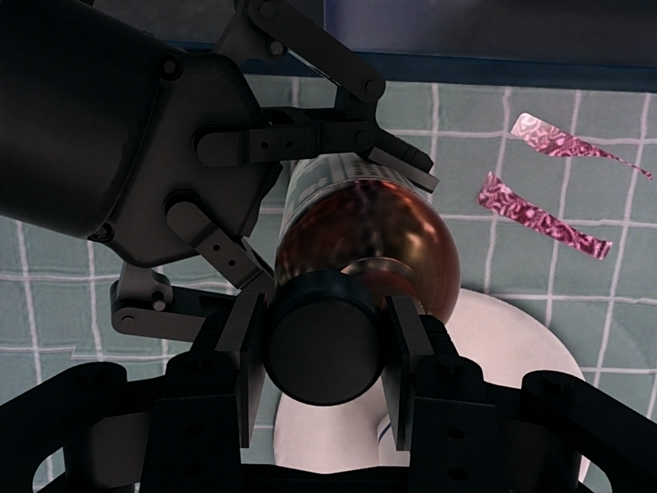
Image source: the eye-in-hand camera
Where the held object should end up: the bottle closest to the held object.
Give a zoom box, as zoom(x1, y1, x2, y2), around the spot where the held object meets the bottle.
zoom(100, 113, 480, 493)
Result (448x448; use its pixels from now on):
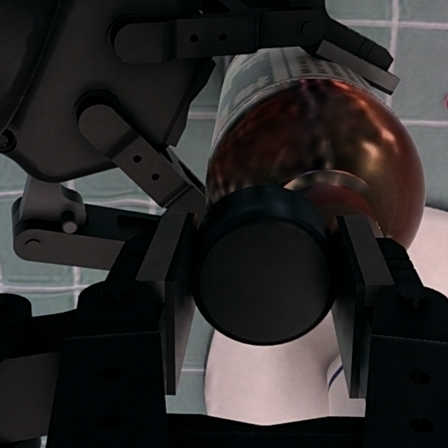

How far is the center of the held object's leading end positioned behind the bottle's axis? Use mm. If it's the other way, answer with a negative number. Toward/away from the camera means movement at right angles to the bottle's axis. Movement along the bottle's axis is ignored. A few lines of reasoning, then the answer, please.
Leading end at (264, 249), bottle at (331, 254)
Gap along the axis ≈ 4.0 mm
Pushed straight on, it lands at (263, 242)
Its miss has a component of 22.9 px toward the viewer
Scale that way ≈ 4.05 px/mm
Offset = 22.9 / 4.05 = 5.7 mm
Answer: -5.7
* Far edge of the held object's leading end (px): (275, 310)
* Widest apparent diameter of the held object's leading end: 138 px
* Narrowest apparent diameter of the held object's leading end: 126 px
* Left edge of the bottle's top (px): (277, 263)
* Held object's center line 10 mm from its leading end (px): (264, 269)
